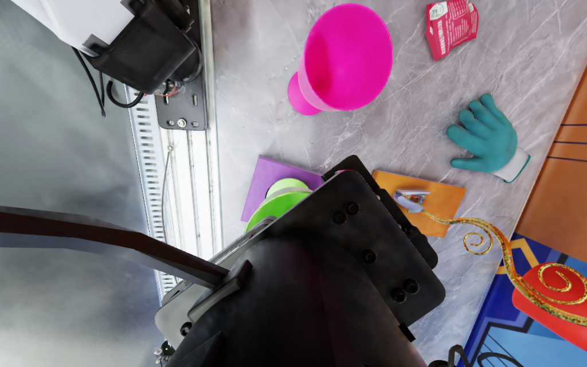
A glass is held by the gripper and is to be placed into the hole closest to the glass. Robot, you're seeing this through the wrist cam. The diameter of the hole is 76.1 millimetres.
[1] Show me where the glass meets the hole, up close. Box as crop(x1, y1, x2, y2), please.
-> crop(240, 150, 340, 250)
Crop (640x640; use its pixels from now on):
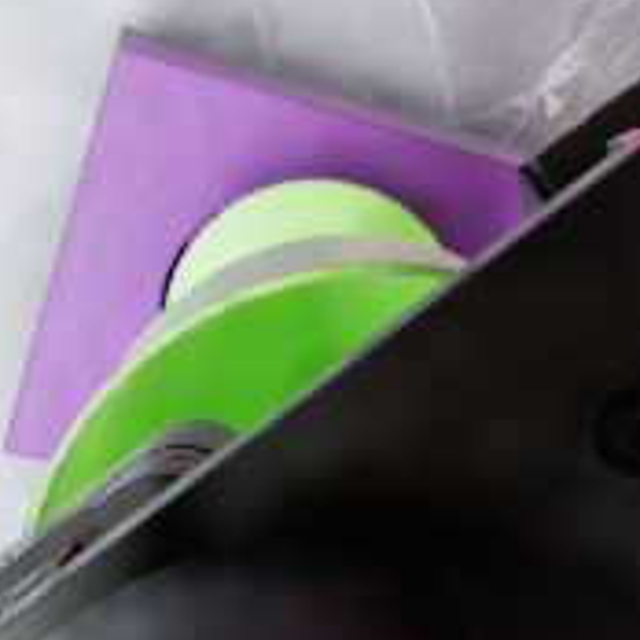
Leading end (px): [315, 328]
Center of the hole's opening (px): [297, 317]
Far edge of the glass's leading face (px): [355, 468]
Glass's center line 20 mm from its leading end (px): [318, 345]
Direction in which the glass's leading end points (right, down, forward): [-0.06, -0.11, 0.99]
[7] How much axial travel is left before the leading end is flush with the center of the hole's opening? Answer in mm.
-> Hard to tell from this far: probably 12 to 48 mm. A closer look would settle it.
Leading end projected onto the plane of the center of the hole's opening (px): [301, 284]
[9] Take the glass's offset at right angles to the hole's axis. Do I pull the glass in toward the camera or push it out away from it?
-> Push it out away from the camera, 8.9 mm.
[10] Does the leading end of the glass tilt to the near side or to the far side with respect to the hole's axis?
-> Far side
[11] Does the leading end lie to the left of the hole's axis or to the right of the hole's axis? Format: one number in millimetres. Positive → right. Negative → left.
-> 3.7
